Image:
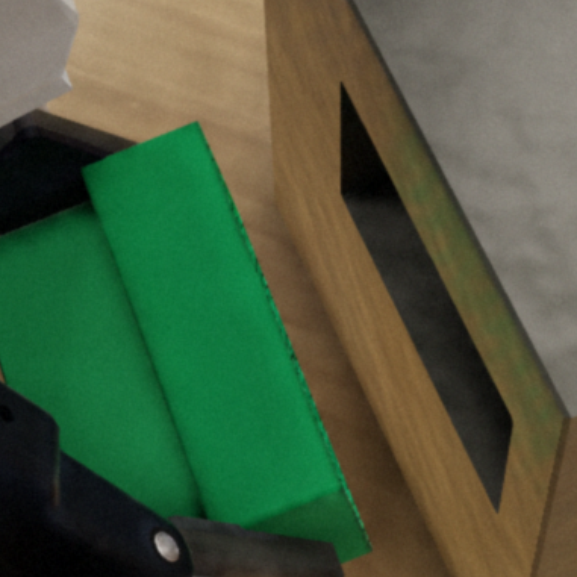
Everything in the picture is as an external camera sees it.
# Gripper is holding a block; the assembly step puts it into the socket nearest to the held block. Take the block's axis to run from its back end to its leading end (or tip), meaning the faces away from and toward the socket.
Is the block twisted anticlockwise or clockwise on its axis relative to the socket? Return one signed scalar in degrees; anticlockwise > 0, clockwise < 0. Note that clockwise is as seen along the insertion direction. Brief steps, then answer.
Across its leading end, its midline runs from (218, 166) to (359, 521)
Matched to the socket, that would run from (220, 171) to (357, 517)
So it's rolled about 3° clockwise
So: -3
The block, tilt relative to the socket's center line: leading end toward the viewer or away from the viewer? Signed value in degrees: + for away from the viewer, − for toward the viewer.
-10
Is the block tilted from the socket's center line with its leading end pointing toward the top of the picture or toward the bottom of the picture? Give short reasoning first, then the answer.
Leading end at (286, 336)
30 mm back along its center line: (98, 412)
If it were straight, that would be at (94, 404)
The difference has a component of 9.3 px toward the bottom of the picture
At about 6.78 px/mm, that's 9.3 / 6.78 = 1.4 mm
Its back end leans asin(1.4 / 30) = 3° that way, so its leading end points toward the top of the picture
So: up
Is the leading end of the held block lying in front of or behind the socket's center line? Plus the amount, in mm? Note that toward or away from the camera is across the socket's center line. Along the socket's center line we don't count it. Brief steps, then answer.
Leading end at (286, 336), socket at (419, 297)
Gap along the axis ≈ 21.7 mm
Pushed straight in, it lands at (419, 289)
Its miss has a component of 2.4 px toward the viewer
Scale that way ≈ 1.51 px/mm
Offset = 2.4 / 1.51 = 1.6 mm
So: in front, 1.6 mm
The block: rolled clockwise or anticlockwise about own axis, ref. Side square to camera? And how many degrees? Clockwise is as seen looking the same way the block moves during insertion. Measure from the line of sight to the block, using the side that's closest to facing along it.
anticlockwise, 25°
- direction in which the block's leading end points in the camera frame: [0.93, -0.38, 0.05]
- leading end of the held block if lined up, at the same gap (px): (287, 344)
